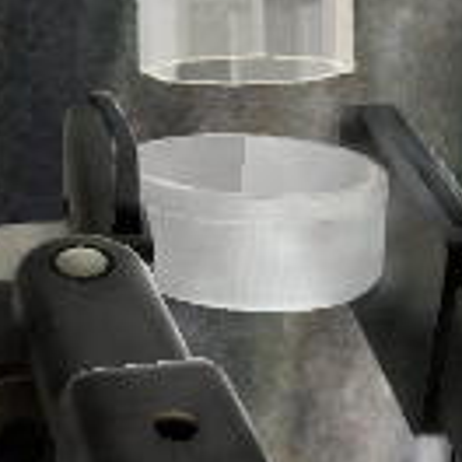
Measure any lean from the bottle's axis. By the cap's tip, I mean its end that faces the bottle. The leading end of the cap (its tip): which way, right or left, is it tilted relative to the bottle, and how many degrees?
Right, 4°
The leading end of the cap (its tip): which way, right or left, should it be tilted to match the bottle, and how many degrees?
Left, 4°
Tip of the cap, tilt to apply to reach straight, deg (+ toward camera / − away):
-18°
